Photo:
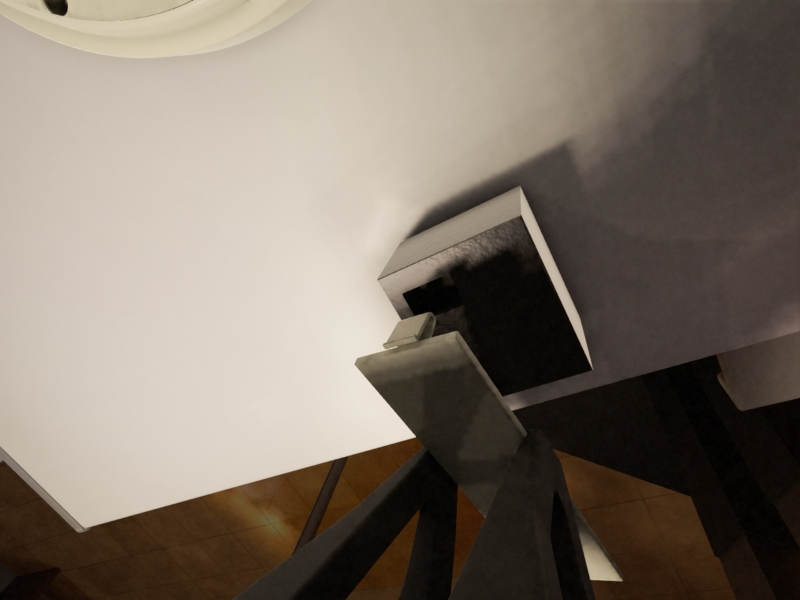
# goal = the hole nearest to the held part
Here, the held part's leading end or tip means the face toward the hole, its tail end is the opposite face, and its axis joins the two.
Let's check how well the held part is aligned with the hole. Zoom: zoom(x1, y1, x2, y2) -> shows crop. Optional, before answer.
zoom(340, 210, 490, 360)
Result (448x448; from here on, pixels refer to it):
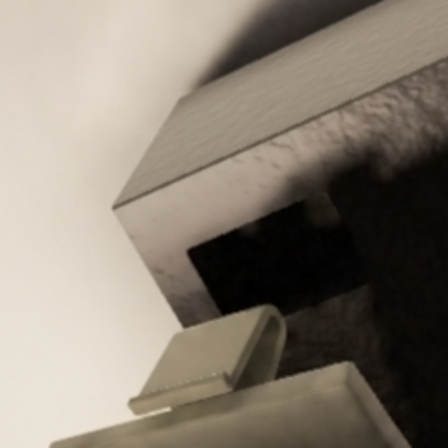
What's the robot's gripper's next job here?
Tilt the held part's tail end 14° toward the camera, pivoting on its leading end. Shift the held part 2 mm right. Then guide it straight in.
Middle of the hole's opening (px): (278, 265)
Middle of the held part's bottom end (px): (232, 324)
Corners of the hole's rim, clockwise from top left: (183, 250), (325, 189), (374, 281), (233, 336)
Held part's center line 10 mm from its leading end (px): (201, 409)
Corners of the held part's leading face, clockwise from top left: (175, 323), (269, 295), (290, 326), (197, 353)
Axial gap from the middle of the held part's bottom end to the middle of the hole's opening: 13 mm
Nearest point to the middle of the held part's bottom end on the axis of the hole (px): (253, 337)
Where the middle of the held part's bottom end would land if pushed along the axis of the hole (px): (258, 254)
